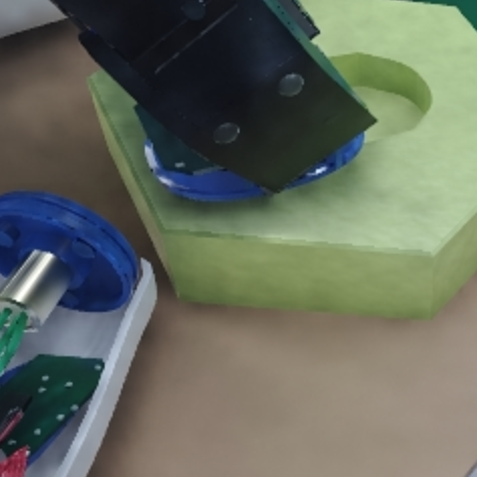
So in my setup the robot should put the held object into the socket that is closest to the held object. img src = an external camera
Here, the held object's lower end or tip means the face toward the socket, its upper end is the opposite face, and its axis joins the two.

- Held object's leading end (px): (261, 152)
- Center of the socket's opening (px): (329, 101)
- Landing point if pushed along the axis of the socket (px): (262, 157)
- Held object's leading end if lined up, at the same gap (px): (329, 97)
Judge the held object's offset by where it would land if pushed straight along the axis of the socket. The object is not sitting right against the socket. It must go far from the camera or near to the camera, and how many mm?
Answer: Far from the camera, by 19.7 mm.
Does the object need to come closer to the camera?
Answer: No.
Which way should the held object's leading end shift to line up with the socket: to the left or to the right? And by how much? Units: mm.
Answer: 16.7 mm right
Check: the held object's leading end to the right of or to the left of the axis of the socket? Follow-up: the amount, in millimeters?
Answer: 16.7 mm left
